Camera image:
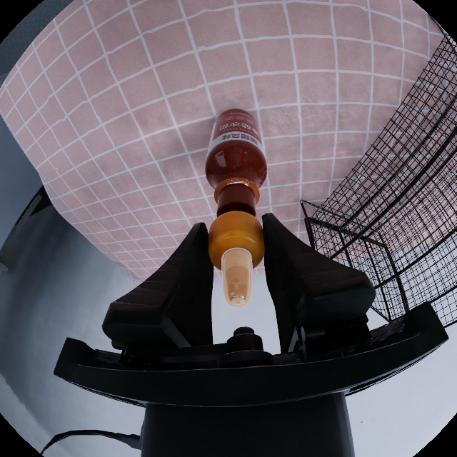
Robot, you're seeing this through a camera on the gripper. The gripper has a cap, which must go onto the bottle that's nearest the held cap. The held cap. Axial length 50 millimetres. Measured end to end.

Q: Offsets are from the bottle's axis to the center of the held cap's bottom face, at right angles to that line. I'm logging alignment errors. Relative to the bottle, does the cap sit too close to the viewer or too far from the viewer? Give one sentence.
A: It sits too far from the viewer.
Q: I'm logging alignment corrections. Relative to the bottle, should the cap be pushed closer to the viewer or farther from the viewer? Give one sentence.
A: It should be pushed closer to the viewer.
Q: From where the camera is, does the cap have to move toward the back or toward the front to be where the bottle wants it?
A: front
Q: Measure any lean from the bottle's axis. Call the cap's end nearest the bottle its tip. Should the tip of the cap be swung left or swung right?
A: It should be swung right.
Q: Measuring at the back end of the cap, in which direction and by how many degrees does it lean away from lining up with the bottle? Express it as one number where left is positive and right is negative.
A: -3°
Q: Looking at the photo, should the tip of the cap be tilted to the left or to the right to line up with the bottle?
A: To the right.
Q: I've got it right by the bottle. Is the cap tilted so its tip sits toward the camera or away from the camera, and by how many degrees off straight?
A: Tip away from the camera, 16°
